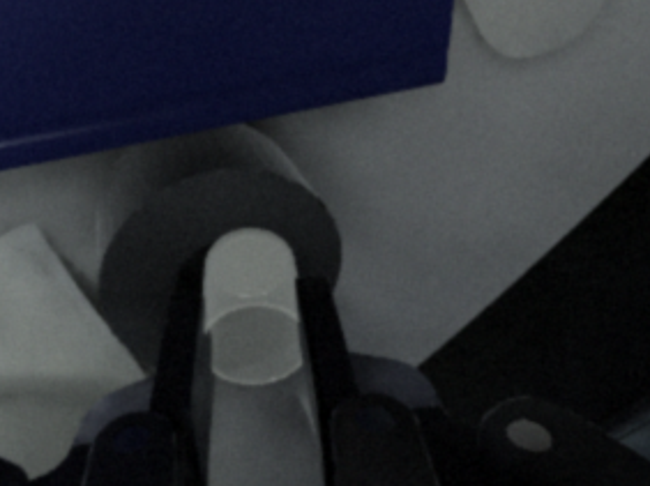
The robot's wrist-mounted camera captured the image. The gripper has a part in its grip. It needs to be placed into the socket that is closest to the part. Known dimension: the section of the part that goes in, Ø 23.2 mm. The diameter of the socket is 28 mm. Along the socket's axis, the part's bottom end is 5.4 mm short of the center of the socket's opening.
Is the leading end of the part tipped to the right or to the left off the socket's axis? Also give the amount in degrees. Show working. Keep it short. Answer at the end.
Leading end at [249, 263]
20 mm back along its center line: [253, 316]
If it were straight, that would be at [272, 313]
The difference has a component of 19.0 px to the left
At about 4.47 px/mm, that's 19.0 / 4.47 = 4.3 mm
Its tail end leans asin(4.3 / 20) = 12° that way, so its leading end points to the right
Final answer: Right, 12°
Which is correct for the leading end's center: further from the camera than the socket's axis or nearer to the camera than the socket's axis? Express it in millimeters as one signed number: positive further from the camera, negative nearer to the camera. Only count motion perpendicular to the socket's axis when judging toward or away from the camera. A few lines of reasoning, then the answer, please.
Leading end at [249, 263], socket at [226, 282]
Gap along the axis ≈ 5.4 mm
Pushed straight in, it lands at [244, 252]
Its miss has a component of 21.2 px nearer to the camera
Scale that way ≈ 2.98 px/mm
Offset = 21.2 / 2.98 = 7.1 mm
Final answer: -7.1
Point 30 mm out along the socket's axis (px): [256, 361]
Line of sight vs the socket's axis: 39°
